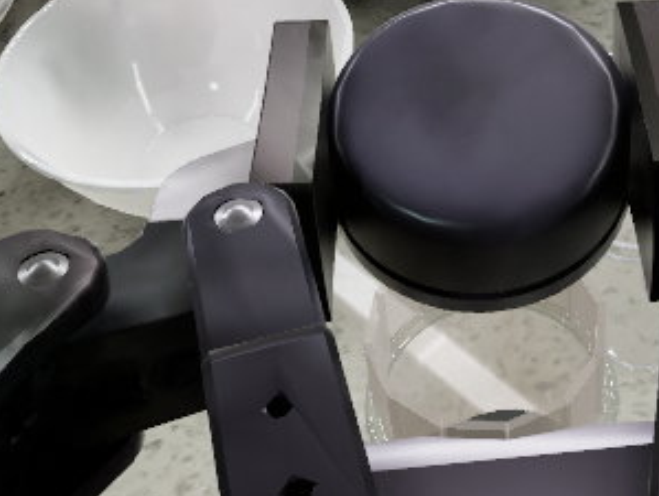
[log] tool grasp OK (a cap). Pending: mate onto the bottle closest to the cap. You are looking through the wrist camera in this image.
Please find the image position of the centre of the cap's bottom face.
(481, 177)

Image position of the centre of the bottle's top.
(486, 322)

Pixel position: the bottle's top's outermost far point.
(481, 229)

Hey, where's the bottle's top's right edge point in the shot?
(607, 313)

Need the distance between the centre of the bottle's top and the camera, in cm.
19.3 cm

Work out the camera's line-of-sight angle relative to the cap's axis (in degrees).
33 deg

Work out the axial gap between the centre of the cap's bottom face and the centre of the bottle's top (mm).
24 mm

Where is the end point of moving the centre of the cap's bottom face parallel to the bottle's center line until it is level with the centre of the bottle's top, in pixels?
(488, 288)

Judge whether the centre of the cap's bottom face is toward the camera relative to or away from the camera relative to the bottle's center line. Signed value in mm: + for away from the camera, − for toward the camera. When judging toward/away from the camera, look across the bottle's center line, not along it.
6

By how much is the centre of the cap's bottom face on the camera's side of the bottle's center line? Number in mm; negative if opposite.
-6

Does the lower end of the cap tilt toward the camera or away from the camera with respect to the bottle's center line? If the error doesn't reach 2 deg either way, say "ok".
away
